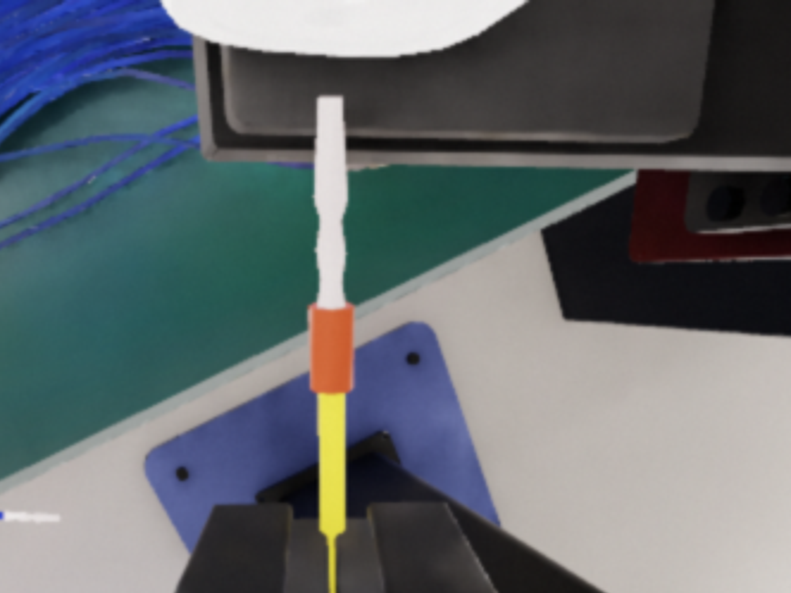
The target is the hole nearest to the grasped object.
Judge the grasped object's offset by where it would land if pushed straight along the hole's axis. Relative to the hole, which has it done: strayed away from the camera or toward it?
away

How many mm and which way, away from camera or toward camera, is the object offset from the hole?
1 mm away from the camera.

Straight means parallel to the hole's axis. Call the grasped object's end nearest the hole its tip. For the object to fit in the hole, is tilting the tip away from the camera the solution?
Yes
